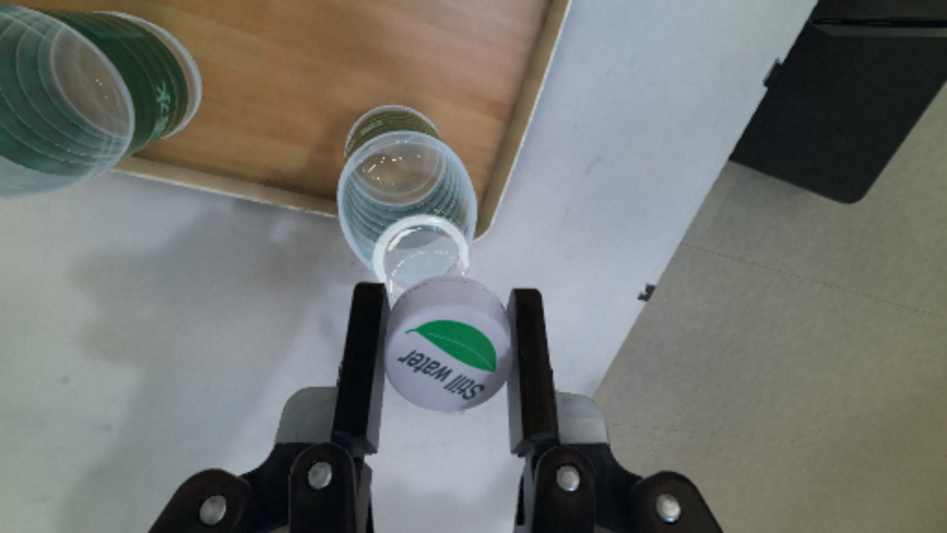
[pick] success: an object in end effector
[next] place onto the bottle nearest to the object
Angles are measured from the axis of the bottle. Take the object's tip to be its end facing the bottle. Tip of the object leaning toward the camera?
No
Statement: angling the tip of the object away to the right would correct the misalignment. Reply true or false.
false
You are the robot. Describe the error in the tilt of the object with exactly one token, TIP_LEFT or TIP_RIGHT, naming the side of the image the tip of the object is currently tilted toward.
TIP_RIGHT
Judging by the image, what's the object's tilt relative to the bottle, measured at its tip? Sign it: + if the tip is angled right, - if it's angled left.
8.2°
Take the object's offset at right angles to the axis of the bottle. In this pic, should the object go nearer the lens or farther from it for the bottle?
Nearer
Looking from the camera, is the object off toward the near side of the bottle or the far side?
Far side
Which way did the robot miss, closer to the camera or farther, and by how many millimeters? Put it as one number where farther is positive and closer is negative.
+1.6 mm
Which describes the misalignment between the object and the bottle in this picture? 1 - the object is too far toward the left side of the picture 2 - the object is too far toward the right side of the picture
2
